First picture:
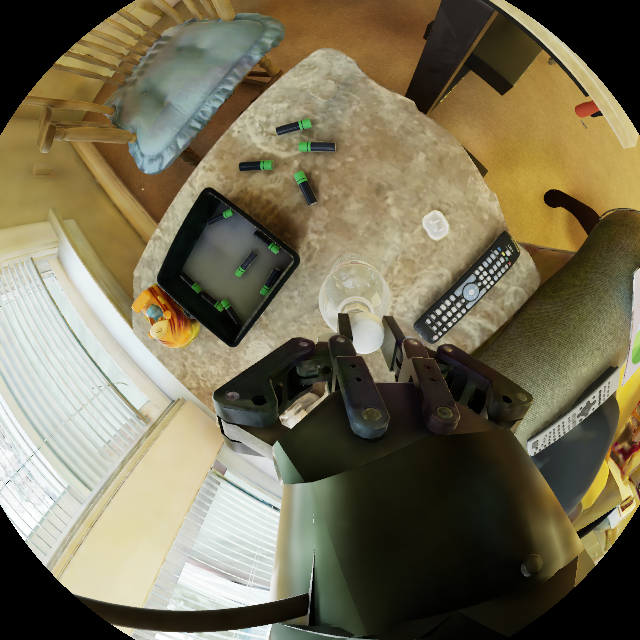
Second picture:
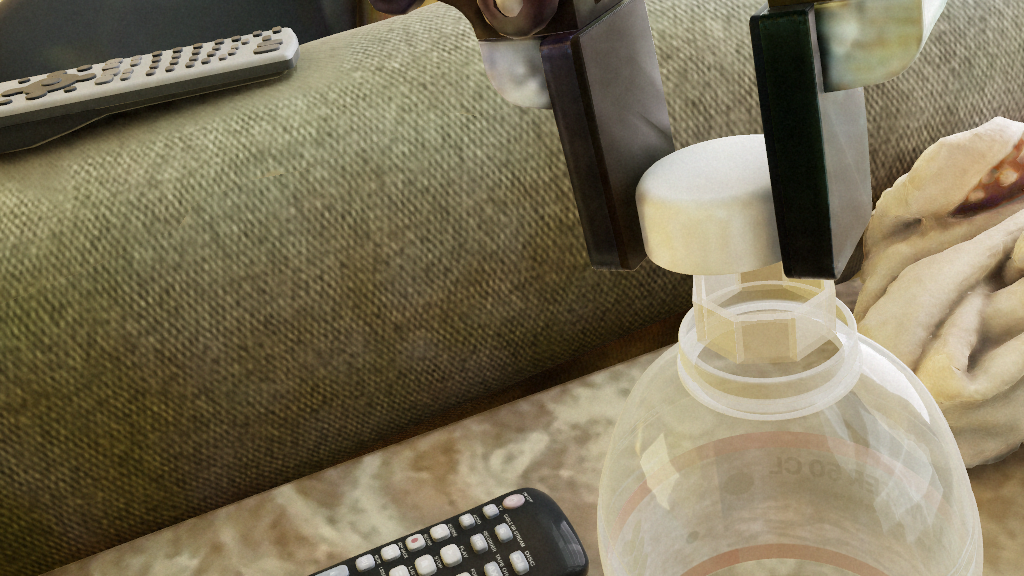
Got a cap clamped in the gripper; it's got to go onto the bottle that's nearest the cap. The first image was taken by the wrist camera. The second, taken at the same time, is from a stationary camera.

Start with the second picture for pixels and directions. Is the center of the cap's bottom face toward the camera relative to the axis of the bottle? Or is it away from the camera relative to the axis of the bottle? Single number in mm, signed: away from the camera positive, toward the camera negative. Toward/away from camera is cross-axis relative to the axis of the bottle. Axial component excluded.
6

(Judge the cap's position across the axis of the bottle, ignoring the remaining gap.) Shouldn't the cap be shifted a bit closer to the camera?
Yes

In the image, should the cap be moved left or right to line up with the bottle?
Right

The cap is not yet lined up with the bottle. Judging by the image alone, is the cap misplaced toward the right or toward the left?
Toward the left

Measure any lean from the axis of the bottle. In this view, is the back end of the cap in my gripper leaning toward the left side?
Yes

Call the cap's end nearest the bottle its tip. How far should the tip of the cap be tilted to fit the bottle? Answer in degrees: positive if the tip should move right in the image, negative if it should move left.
-4°

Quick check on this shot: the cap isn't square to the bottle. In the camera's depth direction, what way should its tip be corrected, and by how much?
Away from the camera, 5°

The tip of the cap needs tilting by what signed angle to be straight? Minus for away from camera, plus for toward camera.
-5°
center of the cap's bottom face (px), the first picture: (363, 330)
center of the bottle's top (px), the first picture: (356, 321)
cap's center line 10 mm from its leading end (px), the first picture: (365, 336)
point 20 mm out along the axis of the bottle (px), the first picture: (356, 332)
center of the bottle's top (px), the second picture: (761, 279)
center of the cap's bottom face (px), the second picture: (732, 232)
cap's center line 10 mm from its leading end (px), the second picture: (722, 171)
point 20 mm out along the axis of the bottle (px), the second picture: (752, 159)
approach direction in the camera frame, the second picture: [0.20, 0.82, 0.53]
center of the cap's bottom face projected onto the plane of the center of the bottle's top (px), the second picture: (735, 260)
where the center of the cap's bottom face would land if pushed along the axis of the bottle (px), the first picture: (363, 327)
